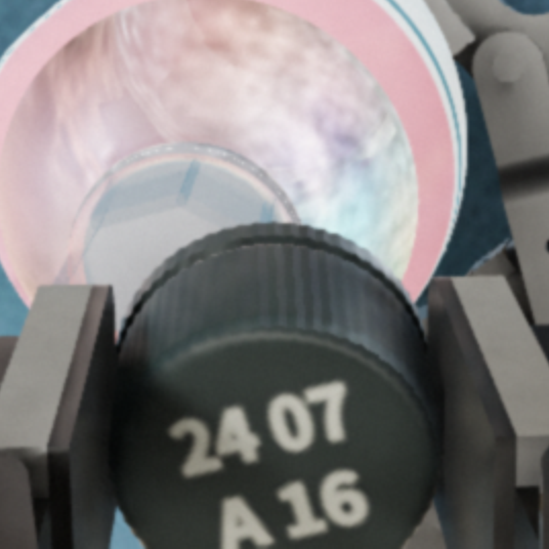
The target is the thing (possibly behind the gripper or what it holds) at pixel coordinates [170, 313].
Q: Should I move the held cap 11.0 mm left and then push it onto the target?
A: Not yet. Swing the held cap's rear end 6.1° left and 7.3° to the near side, pivoting on its leading end. Then make that move, and push it straight on.

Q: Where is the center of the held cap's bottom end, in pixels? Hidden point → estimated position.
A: x=271, y=360

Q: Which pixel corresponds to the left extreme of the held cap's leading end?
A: x=117, y=334

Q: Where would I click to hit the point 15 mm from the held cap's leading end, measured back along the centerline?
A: x=275, y=447

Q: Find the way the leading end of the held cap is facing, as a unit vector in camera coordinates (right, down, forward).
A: [-0.03, -0.35, 0.94]

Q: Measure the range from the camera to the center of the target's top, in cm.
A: 16.6 cm

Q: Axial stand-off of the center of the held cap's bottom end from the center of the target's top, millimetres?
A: 4.6 mm

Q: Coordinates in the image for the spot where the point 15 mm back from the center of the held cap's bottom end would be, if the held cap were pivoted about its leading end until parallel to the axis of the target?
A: x=262, y=425

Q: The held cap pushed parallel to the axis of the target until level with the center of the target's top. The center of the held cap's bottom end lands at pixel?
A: x=273, y=342
